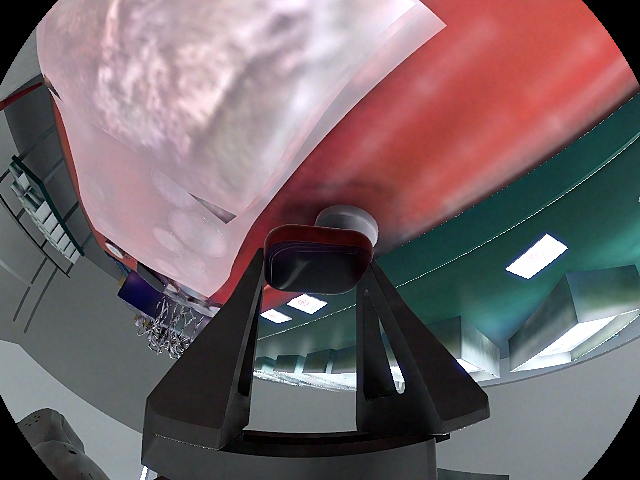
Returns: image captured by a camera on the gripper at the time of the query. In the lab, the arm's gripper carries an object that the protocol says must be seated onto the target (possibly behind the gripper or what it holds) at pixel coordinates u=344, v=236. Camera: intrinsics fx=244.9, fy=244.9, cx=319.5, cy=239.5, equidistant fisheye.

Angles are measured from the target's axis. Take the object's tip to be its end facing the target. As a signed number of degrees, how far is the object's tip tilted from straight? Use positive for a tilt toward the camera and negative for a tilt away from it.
-3°
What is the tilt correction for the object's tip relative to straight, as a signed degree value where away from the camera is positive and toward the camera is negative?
-3°
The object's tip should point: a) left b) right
b
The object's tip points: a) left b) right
a
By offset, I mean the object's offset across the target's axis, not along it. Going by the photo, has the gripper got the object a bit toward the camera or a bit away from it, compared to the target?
A bit away from the camera, 2 mm.
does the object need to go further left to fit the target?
no
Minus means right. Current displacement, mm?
11 mm
